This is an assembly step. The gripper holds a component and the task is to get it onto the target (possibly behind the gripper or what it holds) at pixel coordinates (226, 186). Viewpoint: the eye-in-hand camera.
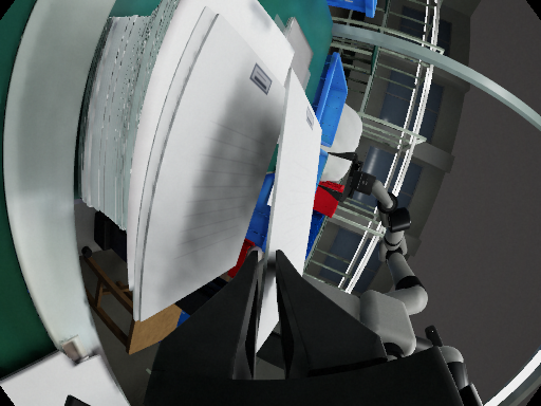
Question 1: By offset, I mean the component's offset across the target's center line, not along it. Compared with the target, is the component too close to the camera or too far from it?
Too far

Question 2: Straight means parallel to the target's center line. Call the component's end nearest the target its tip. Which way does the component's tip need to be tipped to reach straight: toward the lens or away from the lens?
Toward the lens, by 3°.

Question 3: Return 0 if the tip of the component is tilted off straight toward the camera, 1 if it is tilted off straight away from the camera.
1

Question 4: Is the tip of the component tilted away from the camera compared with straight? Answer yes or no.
yes

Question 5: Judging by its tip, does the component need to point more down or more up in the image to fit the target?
up

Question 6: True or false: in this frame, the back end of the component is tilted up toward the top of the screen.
True
